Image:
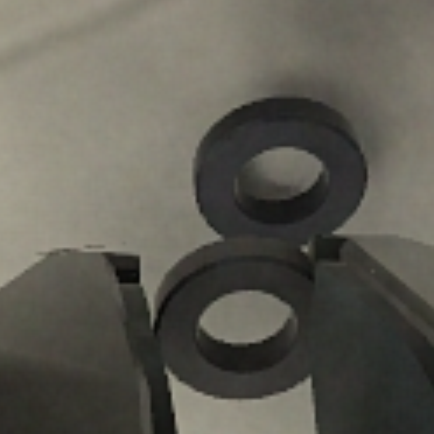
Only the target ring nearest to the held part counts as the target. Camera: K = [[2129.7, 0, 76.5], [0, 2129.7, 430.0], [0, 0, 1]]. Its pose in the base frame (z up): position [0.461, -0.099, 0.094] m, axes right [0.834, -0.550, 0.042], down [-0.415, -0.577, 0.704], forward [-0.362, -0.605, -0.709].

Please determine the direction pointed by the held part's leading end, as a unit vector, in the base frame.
[-0.01, -0.06, -1.00]
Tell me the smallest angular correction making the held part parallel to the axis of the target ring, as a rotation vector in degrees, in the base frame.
[4, -1, 0]
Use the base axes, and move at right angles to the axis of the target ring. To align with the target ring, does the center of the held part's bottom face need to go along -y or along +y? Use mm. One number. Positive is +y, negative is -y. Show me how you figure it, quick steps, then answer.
Move right ≈ 3.0 mm, along [0.92, -0.39, 0.00]
Move to the far side ≈ -0.1 mm, along [-0.39, -0.92, 0.00]
y: 3.0 × -0.39 + -0.1 × -0.92 = -1.1 mm
Answer: -1.1
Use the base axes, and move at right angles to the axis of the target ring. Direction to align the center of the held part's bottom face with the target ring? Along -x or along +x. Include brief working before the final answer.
Move right ≈ 3.0 mm, along [0.92, -0.39, 0.00]
Move to the far side ≈ -0.1 mm, along [-0.39, -0.92, 0.00]
x: 3.0 × 0.92 + -0.1 × -0.39 = 2.8 mm
Answer: +x
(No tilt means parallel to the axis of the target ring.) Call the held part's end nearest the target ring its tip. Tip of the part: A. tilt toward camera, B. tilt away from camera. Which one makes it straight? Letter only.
A
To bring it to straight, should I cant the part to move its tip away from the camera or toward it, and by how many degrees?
Tip toward the camera, 4°
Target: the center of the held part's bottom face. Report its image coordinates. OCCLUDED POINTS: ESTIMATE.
[243, 306]
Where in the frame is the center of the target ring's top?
[281, 187]
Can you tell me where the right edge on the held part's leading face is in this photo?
[334, 292]
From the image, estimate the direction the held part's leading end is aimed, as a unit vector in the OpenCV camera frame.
[-0.02, -0.66, 0.75]
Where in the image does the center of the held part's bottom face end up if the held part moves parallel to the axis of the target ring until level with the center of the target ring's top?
[227, 197]
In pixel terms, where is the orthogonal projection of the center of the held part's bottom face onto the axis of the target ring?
[300, 296]
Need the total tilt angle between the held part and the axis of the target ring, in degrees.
4
